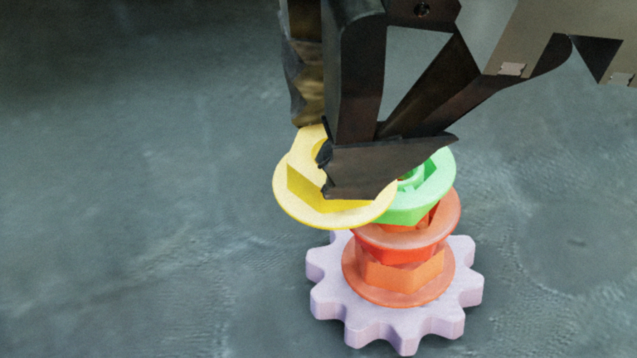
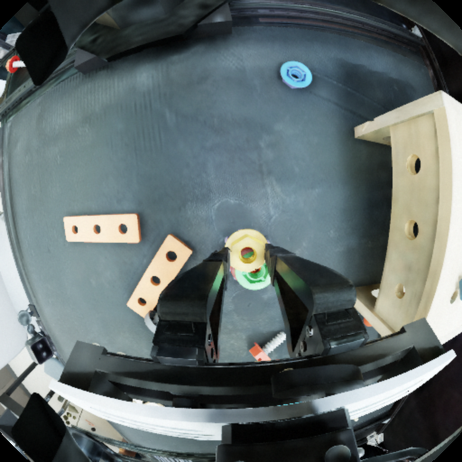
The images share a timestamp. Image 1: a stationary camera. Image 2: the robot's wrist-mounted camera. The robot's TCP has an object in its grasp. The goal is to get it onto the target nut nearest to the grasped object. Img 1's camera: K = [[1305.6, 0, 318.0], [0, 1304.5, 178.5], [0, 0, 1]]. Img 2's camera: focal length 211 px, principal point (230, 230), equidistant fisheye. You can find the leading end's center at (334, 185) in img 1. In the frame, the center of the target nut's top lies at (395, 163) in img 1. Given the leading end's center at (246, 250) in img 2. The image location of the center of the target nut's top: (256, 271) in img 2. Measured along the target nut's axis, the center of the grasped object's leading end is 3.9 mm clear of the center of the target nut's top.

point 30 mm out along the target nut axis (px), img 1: (399, 85)
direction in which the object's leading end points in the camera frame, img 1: [0.01, 0.69, 0.72]
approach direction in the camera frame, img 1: [0.00, 0.70, 0.72]
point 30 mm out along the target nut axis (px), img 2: (260, 287)
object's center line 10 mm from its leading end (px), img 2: (247, 254)
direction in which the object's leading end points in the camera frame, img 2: [0.01, -0.19, 0.98]
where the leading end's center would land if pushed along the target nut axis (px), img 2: (246, 249)
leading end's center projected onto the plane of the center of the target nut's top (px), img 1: (334, 194)
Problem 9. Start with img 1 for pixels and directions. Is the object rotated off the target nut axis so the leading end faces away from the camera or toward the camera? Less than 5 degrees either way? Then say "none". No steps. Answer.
none
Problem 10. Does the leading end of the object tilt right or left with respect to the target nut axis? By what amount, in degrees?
0 degrees
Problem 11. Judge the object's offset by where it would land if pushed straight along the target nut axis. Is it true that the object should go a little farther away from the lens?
Yes
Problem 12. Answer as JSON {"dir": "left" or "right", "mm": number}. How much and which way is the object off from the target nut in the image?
{"dir": "left", "mm": 16.8}
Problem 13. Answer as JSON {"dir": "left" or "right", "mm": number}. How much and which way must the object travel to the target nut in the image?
{"dir": "right", "mm": 16.8}
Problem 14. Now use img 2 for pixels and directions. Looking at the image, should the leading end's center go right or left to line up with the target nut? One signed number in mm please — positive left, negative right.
-2.4
